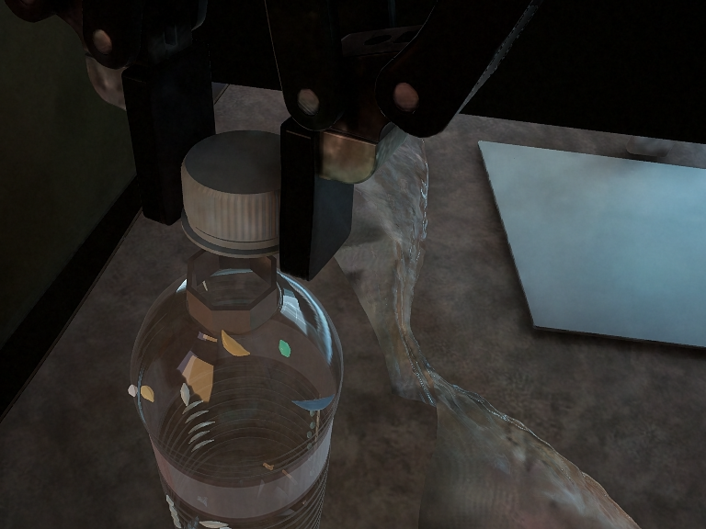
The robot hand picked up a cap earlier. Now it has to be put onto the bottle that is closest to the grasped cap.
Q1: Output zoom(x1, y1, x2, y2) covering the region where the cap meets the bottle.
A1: zoom(70, 110, 370, 410)
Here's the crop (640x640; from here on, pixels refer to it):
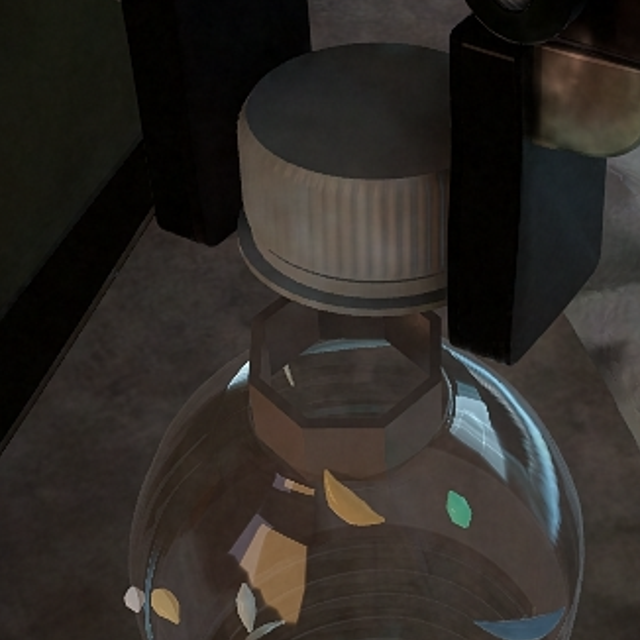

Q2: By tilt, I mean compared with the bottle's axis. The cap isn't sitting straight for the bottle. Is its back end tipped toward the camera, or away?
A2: Away

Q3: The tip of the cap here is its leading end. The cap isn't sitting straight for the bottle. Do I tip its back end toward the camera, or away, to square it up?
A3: Toward

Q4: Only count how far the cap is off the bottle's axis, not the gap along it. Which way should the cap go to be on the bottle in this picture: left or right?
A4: left

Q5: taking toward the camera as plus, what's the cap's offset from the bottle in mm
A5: +2.0 mm

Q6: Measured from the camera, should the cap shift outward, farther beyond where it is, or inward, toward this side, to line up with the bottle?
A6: Outward
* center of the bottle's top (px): [346, 349]
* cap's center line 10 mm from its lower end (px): [379, 152]
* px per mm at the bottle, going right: 8.4
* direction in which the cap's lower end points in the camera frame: [-0.06, 0.78, 0.63]
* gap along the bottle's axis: 24.5 mm
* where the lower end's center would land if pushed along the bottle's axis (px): [386, 360]
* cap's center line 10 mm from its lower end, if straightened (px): [379, 169]
